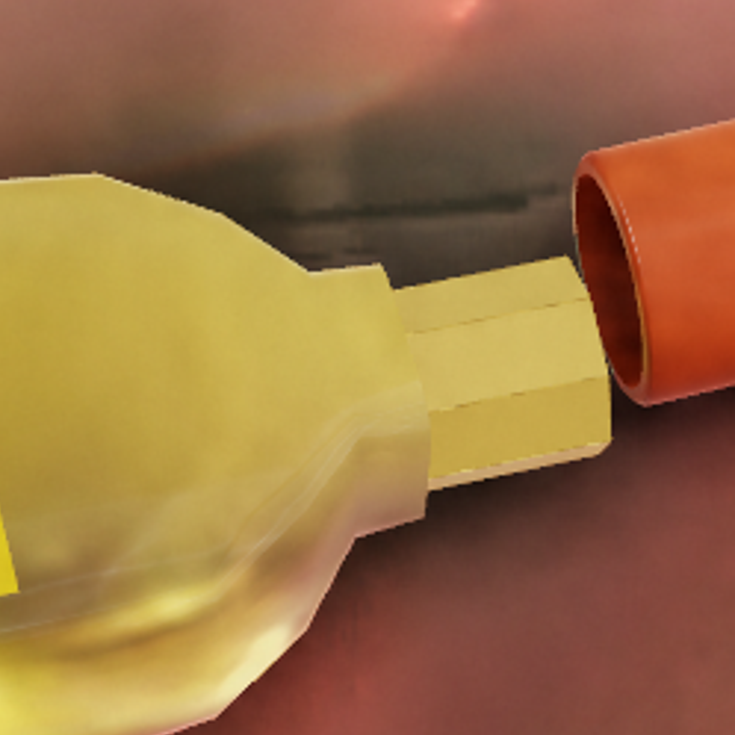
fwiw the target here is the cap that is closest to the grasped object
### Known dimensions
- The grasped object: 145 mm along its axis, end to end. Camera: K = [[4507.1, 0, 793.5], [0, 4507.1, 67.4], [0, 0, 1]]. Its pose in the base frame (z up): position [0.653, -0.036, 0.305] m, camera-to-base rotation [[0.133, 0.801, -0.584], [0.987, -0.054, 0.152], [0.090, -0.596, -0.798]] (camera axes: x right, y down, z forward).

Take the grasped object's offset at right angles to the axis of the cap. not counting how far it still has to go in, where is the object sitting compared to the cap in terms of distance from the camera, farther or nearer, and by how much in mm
nearer, 3.4 mm
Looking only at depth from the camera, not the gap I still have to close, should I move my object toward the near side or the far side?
Toward the far side.
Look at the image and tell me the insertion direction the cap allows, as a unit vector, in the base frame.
[-0.20, 0.98, 0.00]
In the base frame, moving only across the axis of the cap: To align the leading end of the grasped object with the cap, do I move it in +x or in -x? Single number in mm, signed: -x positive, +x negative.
6.0
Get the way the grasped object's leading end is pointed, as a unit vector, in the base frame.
[-0.18, 0.98, -0.03]
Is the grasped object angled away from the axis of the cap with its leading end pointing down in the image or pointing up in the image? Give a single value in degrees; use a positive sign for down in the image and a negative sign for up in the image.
2
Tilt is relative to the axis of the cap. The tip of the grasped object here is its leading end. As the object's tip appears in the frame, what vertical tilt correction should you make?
Tip tilted up
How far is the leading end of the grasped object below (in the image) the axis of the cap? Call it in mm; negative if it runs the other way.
5.1
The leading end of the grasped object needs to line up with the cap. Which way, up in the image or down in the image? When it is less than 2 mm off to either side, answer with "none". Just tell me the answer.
up
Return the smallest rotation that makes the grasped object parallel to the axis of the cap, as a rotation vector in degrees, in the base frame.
[1, 0, 1]
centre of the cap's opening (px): [608, 281]
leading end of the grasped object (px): [582, 355]
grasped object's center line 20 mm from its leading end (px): [330, 406]
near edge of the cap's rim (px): [632, 275]
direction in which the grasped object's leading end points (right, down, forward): [0.95, -0.18, 0.27]
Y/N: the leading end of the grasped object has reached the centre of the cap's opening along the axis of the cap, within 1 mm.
no
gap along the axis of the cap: 4.1 mm
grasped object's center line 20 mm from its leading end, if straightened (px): [332, 415]
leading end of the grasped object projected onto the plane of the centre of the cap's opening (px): [632, 343]
